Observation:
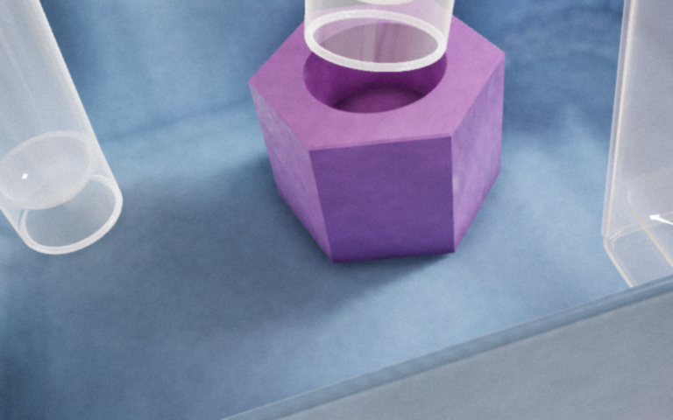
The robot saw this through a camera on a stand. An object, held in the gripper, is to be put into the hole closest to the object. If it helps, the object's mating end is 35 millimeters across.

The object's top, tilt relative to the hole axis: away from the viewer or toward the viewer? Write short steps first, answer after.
Bottom at (375, 43)
10 mm back along its center line: (378, 2)
If it were straight, that would be at (371, 7)
The difference has a component of 5.0 px away from the viewer
At about 2.42 px/mm, that's 5.0 / 2.42 = 2.1 mm
Its top leans asin(2.1 / 10) = 12° that way, so its bottom points toward the viewer
So: Away

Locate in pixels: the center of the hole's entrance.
(374, 65)

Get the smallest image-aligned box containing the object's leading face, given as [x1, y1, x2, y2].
[304, 16, 445, 74]

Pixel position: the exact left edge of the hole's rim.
(302, 74)

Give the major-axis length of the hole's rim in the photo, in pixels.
145 px

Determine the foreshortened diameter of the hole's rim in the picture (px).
88 px

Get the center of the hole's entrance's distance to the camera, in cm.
19.1 cm

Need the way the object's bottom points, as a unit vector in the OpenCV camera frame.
[-0.06, 0.81, 0.58]

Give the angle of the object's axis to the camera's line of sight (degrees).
67°

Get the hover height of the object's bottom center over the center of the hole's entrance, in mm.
6.8 mm

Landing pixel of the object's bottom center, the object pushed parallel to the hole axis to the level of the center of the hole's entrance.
(377, 65)
